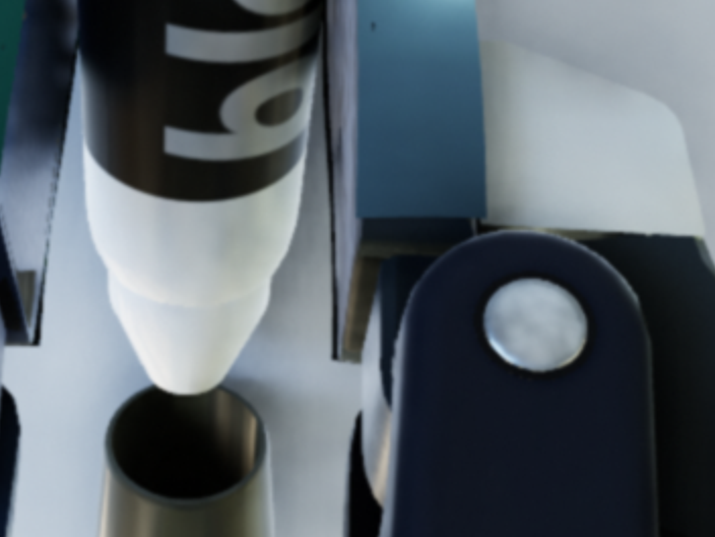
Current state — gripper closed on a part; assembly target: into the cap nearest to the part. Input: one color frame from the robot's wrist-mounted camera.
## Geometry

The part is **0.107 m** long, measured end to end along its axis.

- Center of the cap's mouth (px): (186, 438)
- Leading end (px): (186, 361)
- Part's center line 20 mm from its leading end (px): (192, 205)
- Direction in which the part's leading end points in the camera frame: [-0.04, 0.75, 0.66]
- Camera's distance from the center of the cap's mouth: 12.9 cm
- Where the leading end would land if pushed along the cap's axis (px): (185, 421)

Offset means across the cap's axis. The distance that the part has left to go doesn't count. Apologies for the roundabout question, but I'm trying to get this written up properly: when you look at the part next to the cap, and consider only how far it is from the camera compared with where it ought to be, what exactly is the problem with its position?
It's too far from the camera

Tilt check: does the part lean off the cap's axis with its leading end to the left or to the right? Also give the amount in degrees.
1° left

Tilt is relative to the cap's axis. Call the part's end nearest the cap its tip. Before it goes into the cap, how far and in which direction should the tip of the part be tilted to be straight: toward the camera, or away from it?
3° toward the camera
